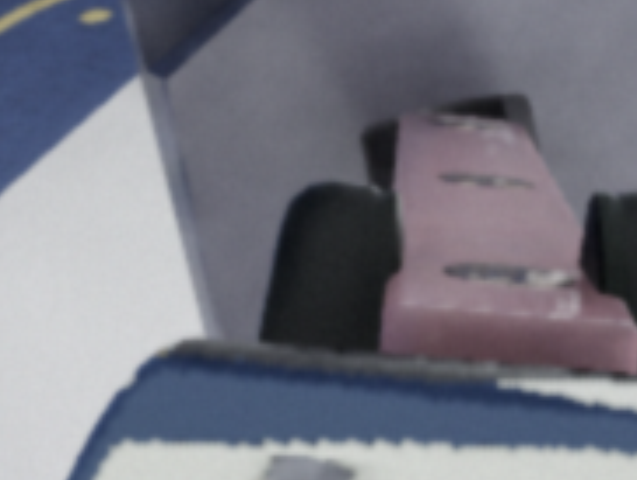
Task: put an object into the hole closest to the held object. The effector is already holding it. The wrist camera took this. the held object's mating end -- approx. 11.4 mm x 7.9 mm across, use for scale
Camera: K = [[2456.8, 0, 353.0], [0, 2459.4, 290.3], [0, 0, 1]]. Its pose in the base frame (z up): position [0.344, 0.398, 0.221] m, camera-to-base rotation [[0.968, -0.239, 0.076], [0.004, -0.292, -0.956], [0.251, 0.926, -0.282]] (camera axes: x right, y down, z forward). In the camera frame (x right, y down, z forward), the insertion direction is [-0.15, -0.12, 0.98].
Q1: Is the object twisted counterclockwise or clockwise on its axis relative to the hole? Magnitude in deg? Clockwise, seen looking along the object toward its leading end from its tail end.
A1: 17 deg clockwise
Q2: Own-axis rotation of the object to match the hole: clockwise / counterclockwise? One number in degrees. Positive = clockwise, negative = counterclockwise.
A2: -17
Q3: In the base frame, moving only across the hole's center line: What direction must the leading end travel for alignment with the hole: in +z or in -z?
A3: +z
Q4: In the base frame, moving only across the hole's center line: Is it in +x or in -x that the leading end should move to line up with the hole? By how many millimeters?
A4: 0.5 mm -x
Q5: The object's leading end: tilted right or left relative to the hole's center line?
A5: right
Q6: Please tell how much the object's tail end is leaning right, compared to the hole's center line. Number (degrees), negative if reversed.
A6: -10
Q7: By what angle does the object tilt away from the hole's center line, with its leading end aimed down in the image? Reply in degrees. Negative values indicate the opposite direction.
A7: -1
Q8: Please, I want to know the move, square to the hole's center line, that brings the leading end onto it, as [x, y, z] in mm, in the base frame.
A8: [-0.5, -0.6, 1.4]
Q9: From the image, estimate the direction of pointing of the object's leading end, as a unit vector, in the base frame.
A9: [0.13, -0.90, -0.41]
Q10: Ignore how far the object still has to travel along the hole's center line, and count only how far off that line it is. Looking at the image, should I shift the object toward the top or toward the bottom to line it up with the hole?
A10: Shift it toward the bottom of the image.
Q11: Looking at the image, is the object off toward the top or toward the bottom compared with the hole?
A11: It's off toward the top of the image.
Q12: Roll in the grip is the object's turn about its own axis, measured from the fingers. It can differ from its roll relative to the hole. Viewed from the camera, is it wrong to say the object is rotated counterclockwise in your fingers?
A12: Yes
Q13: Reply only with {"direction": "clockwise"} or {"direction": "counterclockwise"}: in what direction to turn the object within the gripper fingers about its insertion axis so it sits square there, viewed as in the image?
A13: {"direction": "counterclockwise"}
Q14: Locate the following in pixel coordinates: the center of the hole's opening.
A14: [456, 172]
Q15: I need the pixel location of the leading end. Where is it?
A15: [458, 155]
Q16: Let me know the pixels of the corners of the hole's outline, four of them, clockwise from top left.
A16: [357, 123], [526, 85], [553, 220], [385, 259]
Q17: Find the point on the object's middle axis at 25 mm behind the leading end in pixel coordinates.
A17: [464, 183]
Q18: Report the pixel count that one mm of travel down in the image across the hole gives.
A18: 10.9
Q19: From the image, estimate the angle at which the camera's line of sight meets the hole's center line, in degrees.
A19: 12
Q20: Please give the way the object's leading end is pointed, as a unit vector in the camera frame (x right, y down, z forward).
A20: [0.02, -0.14, 0.99]
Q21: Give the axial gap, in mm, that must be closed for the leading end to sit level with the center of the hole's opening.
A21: Hard to tell from nearly end-on: about 0 to 9 mm. A look from the side would help.
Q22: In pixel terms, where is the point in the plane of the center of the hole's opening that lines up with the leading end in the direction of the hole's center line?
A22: [457, 155]
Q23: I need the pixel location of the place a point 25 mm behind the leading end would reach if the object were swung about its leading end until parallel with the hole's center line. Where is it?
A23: [516, 175]
